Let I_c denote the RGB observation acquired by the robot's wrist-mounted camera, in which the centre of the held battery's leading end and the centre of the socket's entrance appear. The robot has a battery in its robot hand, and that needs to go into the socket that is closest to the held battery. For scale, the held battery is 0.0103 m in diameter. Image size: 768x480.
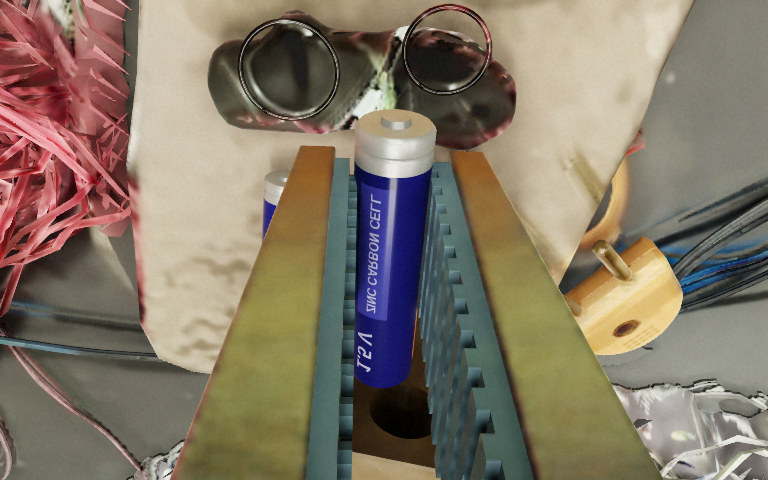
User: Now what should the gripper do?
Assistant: Swing the battery's rear end 4° right and 7° farther from the camera, pivoting on its leading end. Move the battery 5.5 mm right and 1.5 mm closer to the camera. Then push it straight in.

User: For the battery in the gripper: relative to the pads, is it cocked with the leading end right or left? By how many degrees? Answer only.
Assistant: 0°
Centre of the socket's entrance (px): (405, 410)
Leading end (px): (380, 366)
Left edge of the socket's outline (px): (369, 402)
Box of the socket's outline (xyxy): [368, 384, 441, 438]
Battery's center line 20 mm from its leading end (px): (386, 271)
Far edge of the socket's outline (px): (409, 385)
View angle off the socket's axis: 47°
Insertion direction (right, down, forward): [-0.14, 0.87, 0.47]
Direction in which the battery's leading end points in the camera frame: [-0.05, 0.83, 0.56]
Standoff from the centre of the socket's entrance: 6.9 mm
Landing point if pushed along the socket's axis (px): (375, 397)
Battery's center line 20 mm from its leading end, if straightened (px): (399, 264)
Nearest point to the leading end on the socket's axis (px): (412, 379)
